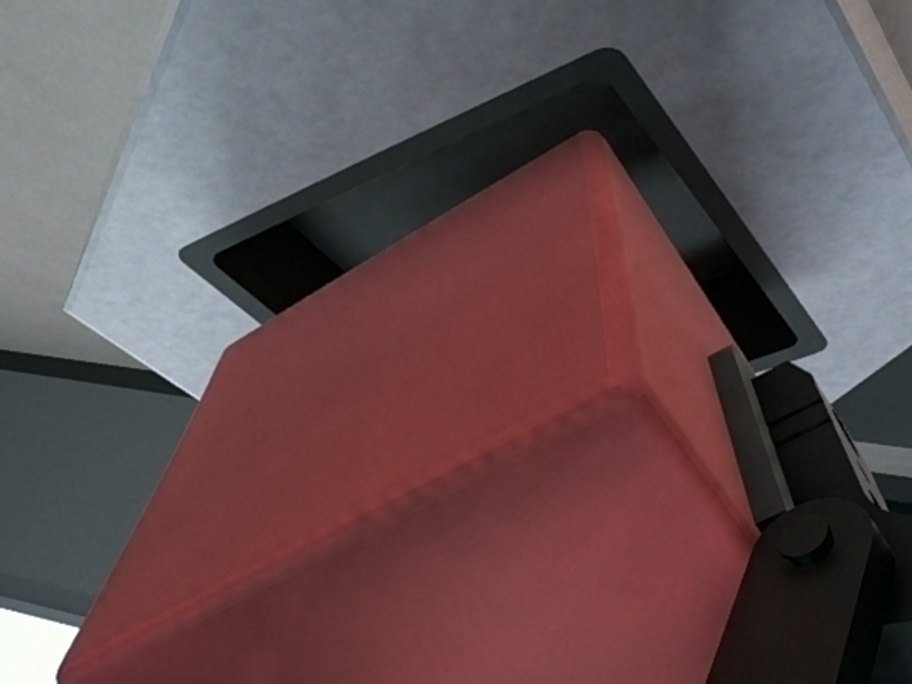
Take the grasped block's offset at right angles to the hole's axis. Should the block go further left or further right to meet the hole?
left

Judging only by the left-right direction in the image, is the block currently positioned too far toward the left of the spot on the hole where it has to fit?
No

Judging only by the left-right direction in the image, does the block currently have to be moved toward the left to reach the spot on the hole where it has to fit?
Yes

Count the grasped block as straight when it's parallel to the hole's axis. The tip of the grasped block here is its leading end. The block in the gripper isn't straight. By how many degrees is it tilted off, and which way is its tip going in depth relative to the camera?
25°, tip away from the camera

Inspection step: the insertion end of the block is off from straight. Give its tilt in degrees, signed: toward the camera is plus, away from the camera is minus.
-25°
